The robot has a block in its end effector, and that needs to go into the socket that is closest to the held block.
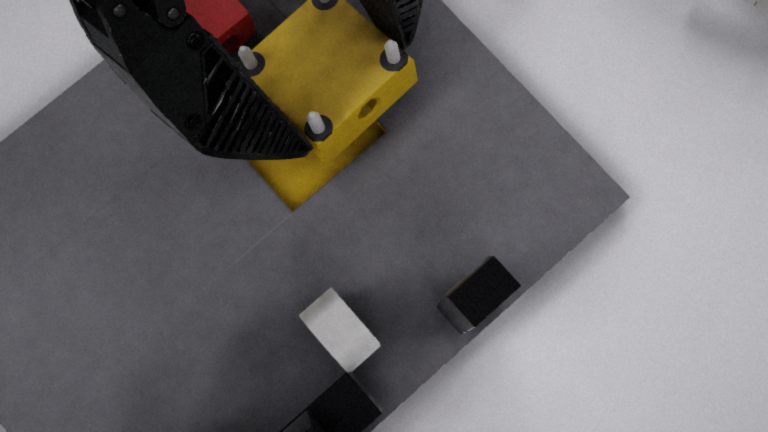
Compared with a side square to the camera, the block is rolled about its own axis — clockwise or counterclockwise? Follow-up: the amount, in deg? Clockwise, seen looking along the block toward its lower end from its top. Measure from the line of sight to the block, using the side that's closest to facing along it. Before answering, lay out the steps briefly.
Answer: Across its lower end, its midline runs from (286, 126) to (375, 45)
Square to the camera, that would run from (275, 108) to (388, 62)
So it's rolled about 23° counterclockwise
Answer: Counterclockwise, 23°
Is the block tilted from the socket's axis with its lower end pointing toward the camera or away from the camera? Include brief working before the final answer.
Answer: If it were straight, the block would be seen about 20° from end-on
It's seen about 29° from end-on
Its top leans 29 - 20 = 9° away from the camera, so its lower end points toward the camera
Answer: Toward
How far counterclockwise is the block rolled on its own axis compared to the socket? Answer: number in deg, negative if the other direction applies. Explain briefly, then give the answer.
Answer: Across its lower end, its midline runs from (286, 126) to (375, 45)
Matched to the socket, that would run from (285, 124) to (377, 47)
So it's rolled about 3° counterclockwise
Answer: 3
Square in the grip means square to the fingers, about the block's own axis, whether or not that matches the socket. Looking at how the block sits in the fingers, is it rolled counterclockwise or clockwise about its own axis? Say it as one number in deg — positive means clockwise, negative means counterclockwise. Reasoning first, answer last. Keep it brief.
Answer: Across its lower end, its midline runs from (286, 126) to (375, 45)
Square in the fingers, that would run from (289, 129) to (372, 43)
So it's rolled about 4° clockwise
Answer: 4
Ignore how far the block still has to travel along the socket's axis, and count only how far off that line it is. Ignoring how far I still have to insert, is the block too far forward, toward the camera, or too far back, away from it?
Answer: It's too far back.
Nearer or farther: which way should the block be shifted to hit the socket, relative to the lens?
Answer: Nearer
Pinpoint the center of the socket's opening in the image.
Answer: (299, 125)
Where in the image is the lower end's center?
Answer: (331, 85)
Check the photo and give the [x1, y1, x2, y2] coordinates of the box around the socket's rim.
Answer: [210, 41, 389, 213]
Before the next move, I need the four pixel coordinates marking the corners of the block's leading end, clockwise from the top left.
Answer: (247, 88), (335, 9), (417, 82), (327, 166)
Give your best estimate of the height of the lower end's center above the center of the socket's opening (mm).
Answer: 5.4 mm
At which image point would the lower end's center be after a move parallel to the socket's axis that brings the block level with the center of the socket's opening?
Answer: (332, 90)
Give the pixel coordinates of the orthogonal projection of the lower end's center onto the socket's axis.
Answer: (297, 121)
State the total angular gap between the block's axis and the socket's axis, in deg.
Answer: 9°
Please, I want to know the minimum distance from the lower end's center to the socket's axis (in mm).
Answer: 18.5 mm
